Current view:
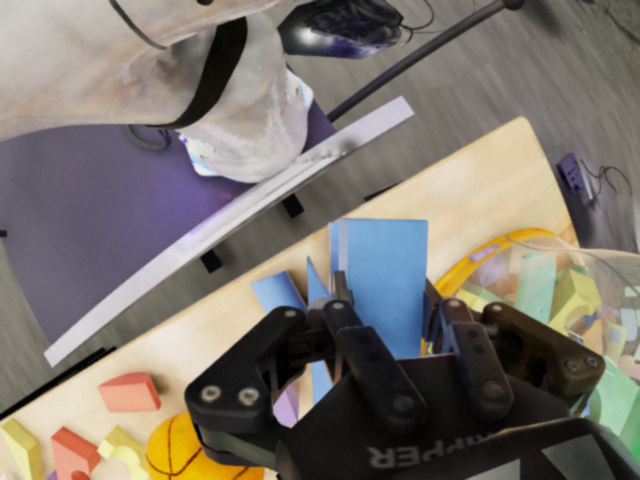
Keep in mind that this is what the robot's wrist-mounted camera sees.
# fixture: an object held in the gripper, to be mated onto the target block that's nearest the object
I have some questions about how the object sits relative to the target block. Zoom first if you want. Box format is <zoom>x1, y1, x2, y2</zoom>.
<zoom>270, 150, 480, 360</zoom>
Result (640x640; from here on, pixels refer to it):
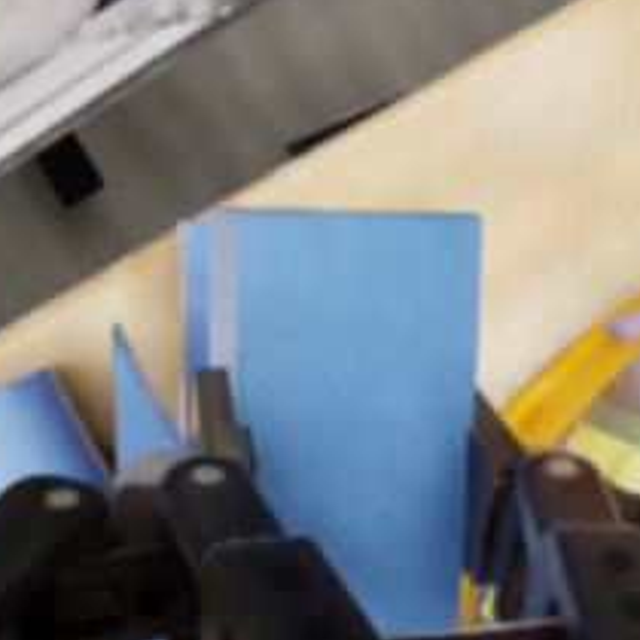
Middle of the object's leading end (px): (290, 376)
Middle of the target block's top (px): (247, 347)
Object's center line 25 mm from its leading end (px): (308, 398)
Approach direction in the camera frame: [-0.03, -0.06, 1.00]
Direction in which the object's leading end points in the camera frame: [0.00, -0.07, 1.00]
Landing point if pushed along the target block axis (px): (249, 337)
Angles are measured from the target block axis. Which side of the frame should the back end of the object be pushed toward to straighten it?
Right
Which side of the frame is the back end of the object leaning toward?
Left
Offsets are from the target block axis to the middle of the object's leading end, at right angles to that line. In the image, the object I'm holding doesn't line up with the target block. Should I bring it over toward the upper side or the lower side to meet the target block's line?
lower
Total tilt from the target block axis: 2 deg
